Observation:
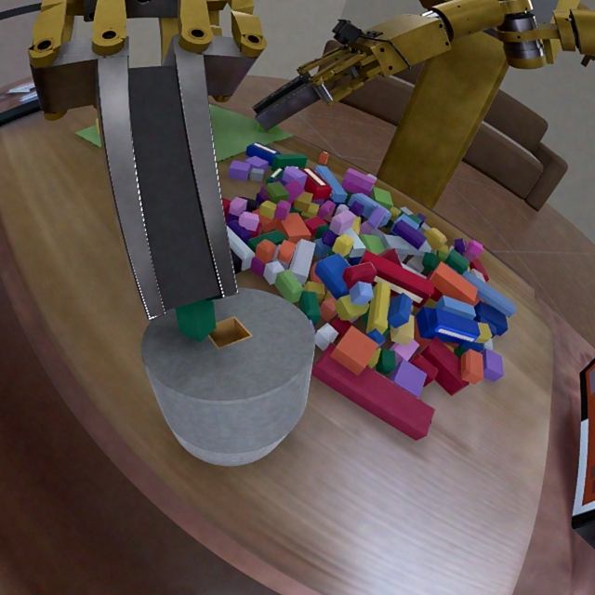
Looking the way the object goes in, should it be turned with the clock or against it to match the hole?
With it
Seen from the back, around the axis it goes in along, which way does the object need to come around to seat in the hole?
Clockwise
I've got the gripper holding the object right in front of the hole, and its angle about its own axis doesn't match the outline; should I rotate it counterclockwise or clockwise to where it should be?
Rotate it 28° clockwise.
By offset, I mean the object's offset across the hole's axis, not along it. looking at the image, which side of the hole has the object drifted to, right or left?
left
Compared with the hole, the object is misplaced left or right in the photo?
Left
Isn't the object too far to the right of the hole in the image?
No
